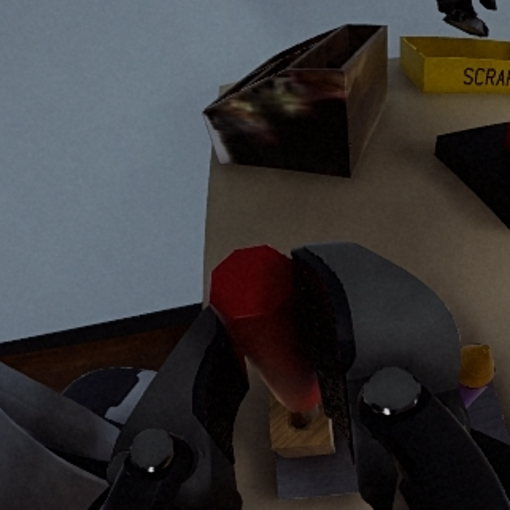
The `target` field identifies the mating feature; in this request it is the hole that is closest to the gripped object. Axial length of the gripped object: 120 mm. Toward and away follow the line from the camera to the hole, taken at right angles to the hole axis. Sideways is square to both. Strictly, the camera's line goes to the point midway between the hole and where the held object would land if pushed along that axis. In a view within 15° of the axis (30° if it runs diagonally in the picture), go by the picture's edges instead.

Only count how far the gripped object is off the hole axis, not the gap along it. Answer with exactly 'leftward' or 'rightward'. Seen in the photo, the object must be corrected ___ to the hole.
leftward
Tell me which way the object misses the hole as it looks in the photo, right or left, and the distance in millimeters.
Right, 7 millimeters
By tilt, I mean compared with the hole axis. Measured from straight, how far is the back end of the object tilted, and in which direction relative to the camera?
3°, toward the camera
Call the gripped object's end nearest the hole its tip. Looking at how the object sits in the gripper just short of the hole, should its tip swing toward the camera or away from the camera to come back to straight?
Its tip should swing 3° toward the camera.
